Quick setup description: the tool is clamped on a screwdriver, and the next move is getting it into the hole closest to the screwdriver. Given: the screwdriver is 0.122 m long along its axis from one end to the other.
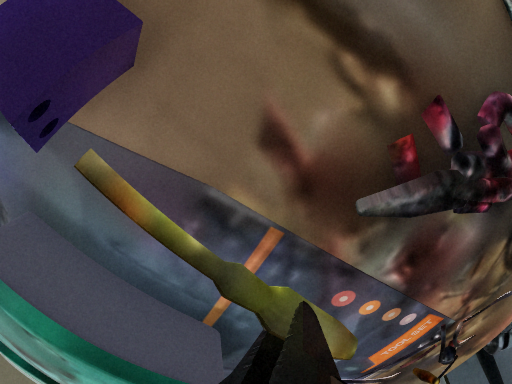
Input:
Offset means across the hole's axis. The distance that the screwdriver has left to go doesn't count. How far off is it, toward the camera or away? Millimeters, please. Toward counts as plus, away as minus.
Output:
+2 mm
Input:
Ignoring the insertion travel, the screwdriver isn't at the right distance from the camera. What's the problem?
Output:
It's too close to the camera.
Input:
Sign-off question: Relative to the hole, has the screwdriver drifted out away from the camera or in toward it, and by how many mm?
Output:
In toward the camera, 2 mm
